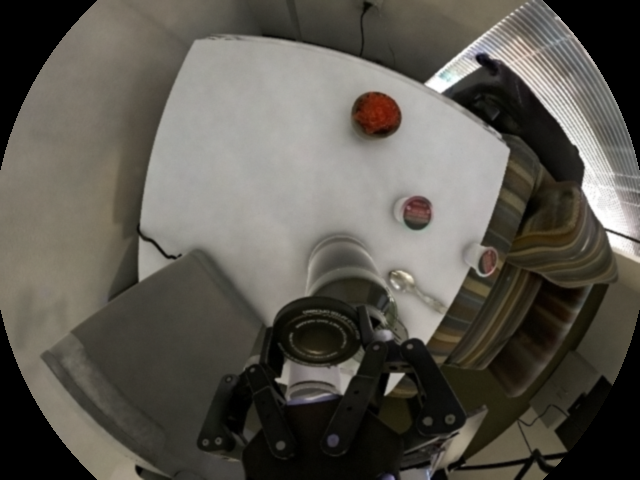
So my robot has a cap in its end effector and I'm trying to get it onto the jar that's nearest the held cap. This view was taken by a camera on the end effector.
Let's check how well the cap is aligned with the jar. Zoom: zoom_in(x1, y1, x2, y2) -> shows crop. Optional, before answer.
zoom_in(220, 210, 450, 440)
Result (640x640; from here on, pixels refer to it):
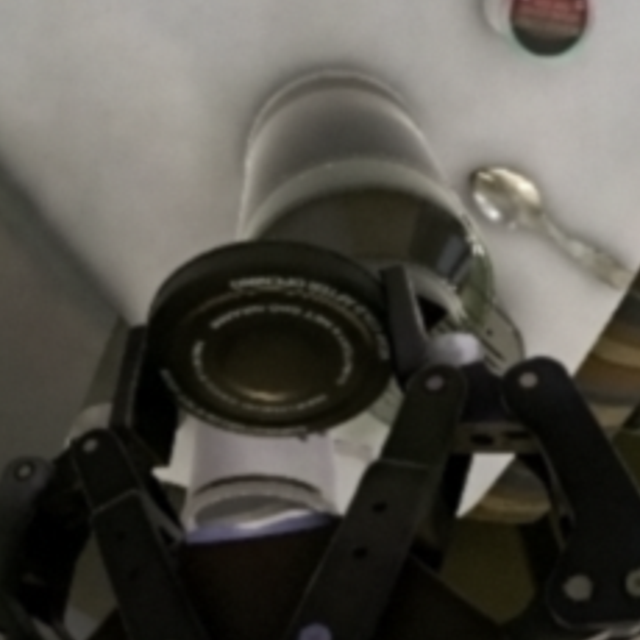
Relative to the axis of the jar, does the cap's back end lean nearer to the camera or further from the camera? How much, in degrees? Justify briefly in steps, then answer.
If it were straight, the cap would be seen about 38° from end-on
It's seen about 44° from end-on
Its back end leans 44 - 38 = 6° further from the camera, so its leading end points nearer to the camera
So: Further, 6°
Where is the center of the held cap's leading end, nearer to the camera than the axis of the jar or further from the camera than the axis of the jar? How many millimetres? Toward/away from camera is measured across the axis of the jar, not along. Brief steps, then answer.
Leading end at [273, 338], jar at [374, 369]
Gap along the axis ≈ 5.1 mm
Pushed straight on, it lands at [273, 327]
Its miss has a component of 49.5 px nearer to the camera
Scale that way ≈ 2.68 px/mm
Offset = 49.5 / 2.68 = 18.5 mm
So: Nearer, 18.5 mm
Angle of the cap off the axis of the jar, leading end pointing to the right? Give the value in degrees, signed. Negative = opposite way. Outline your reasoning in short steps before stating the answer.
Leading end at [273, 338]
10 mm back along its center line: [272, 365]
If it were straight, that would be at [272, 362]
The difference has a component of 0.2 px to the left
At about 3.93 px/mm, that's 0.2 / 3.93 = 0.1 mm
Its back end leans asin(0.1 / 10) = 1° that way, so its leading end points to the right
So: 1
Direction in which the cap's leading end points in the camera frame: [0.01, -0.36, 0.93]
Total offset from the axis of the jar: 32.8 mm
